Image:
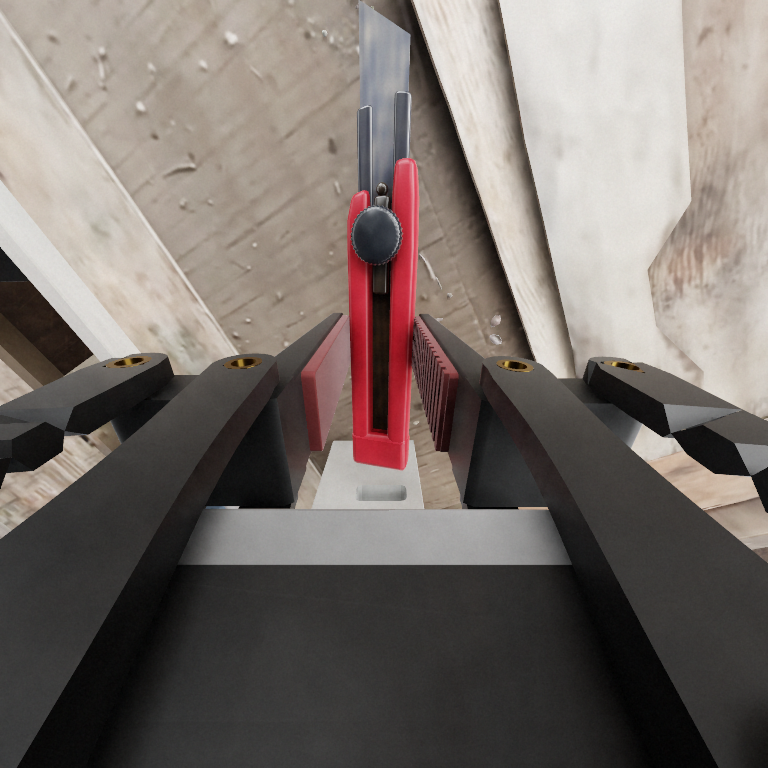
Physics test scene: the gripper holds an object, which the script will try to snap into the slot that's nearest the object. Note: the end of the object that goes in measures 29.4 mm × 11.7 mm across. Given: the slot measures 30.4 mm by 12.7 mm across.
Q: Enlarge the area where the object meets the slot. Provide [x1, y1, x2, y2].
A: [250, 240, 540, 530]
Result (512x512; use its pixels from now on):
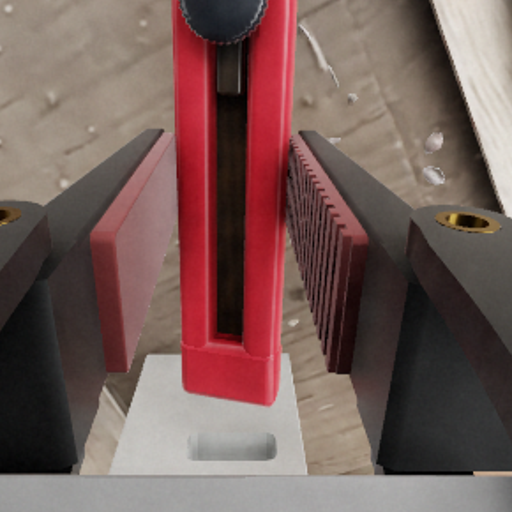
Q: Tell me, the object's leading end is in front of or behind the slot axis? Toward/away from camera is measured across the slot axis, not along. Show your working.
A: Leading end at [230, 393], slot at [231, 446]
Gap along the axis ≈ 25.6 mm
Pushed straight in, it lands at [232, 456]
Its miss has a component of 10.8 px toward the viewer
Scale that way ≈ 2.27 px/mm
Offset = 10.8 / 2.27 = 4.8 mm
Answer: In front
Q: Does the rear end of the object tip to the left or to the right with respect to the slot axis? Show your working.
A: Leading end at [230, 393]
50 mm back along its center line: [231, 238]
If it were straight, that would be at [226, 240]
The difference has a component of 5.4 px to the right
At about 3.7 px/mm, that's 5.4 / 3.7 = 1.5 mm
Its rear end leans asin(1.5 / 50) = 2° that way, so its leading end points to the left
Answer: Right
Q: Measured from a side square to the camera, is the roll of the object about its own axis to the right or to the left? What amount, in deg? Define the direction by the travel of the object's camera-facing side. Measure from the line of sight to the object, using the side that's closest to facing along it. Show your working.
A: Across its leading end, its midline runs from [187, 385] to [275, 401]
Square to the camera, that would run from [184, 392] to [276, 393]
So it's rolled about 16° to the left
Answer: 16° left
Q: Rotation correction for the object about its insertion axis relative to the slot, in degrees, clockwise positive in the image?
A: -15
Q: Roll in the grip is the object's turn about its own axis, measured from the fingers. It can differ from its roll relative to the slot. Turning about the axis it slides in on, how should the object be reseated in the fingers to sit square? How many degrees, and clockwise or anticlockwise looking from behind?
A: 16 degrees anticlockwise
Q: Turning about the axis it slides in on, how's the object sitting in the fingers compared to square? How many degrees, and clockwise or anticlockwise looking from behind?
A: 16 degrees clockwise
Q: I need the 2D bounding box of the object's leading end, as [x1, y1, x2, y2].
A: [181, 376, 279, 412]
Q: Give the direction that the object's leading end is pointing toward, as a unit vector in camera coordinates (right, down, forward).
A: [-0.01, 0.94, 0.34]
